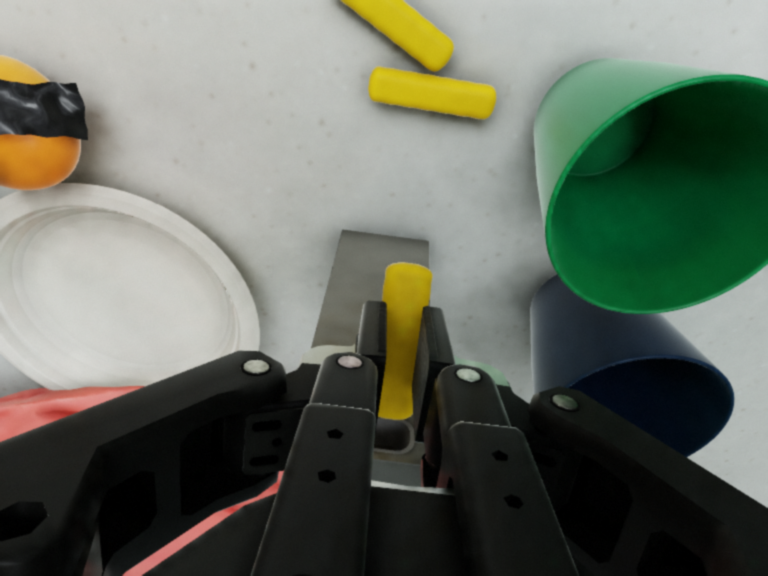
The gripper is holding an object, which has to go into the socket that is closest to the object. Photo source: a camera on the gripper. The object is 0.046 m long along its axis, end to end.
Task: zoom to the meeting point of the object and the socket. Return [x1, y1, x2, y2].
[180, 210, 480, 510]
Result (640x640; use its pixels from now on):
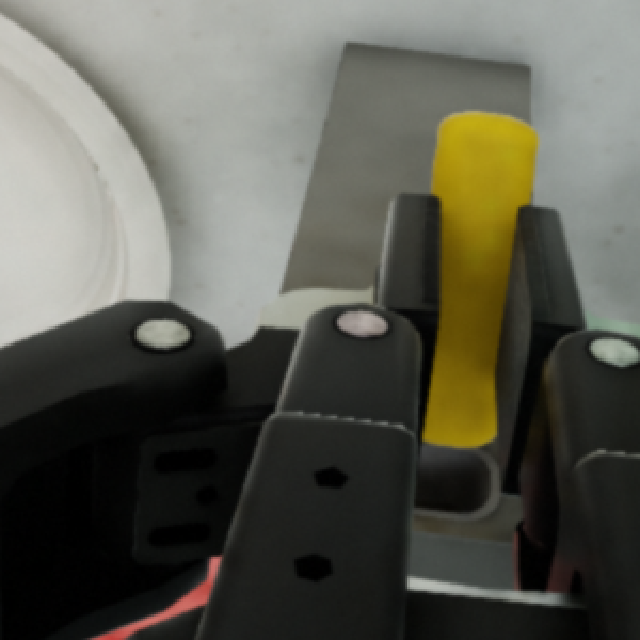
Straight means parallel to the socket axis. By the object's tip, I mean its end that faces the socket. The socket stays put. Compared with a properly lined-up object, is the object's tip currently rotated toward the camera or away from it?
The tip is rotated 33° toward the camera.
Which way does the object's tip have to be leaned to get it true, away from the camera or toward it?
Away
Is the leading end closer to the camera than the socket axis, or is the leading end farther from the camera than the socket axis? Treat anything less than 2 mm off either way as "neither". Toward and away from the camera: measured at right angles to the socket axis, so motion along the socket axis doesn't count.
closer
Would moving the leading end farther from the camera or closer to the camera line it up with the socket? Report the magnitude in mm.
farther, 3.8 mm
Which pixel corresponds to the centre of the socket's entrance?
[439, 477]
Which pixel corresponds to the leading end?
[447, 442]
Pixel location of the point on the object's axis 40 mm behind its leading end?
[486, 155]
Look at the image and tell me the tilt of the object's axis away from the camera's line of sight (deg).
72°
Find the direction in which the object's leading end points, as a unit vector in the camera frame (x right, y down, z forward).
[-0.13, 0.99, 0.07]
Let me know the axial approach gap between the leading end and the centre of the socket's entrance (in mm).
13.0 mm
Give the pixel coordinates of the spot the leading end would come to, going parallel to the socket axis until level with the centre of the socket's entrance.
[436, 499]
